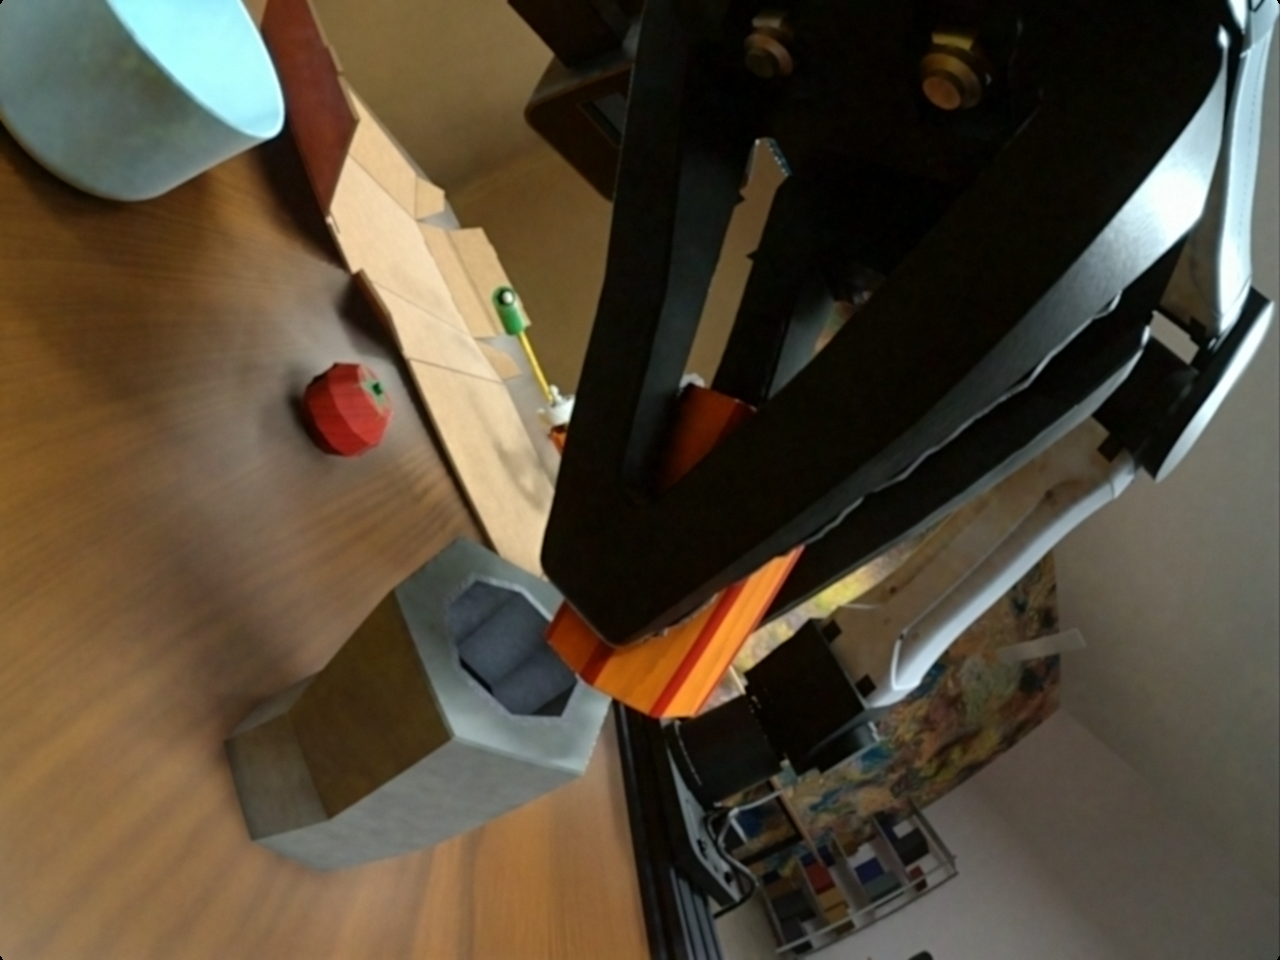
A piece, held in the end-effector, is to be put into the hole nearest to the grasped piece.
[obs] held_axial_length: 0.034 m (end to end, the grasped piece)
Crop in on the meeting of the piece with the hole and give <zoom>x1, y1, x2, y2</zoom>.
<zoom>320, 520, 760, 960</zoom>
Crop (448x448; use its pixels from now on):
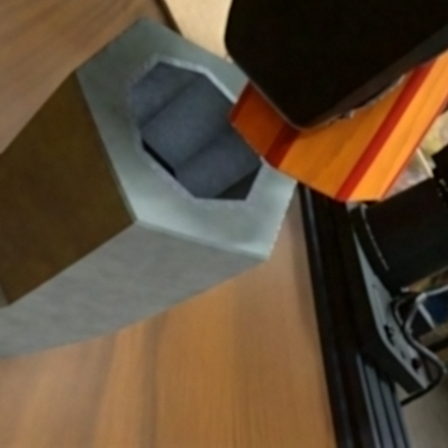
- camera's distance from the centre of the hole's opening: 8.3 cm
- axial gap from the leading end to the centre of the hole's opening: 15 mm
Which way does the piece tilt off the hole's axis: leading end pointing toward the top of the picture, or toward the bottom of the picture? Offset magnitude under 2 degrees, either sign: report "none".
down
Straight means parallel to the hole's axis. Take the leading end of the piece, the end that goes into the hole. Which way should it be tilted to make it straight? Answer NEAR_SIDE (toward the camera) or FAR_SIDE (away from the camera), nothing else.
FAR_SIDE
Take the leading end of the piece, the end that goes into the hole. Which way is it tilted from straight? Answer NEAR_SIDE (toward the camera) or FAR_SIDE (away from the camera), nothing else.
NEAR_SIDE
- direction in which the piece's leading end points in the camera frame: [-0.49, 0.87, 0.05]
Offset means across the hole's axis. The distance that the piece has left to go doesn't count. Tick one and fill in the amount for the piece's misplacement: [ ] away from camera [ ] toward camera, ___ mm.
Toward camera, 4 mm
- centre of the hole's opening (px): (200, 129)
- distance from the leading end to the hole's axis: 11 mm
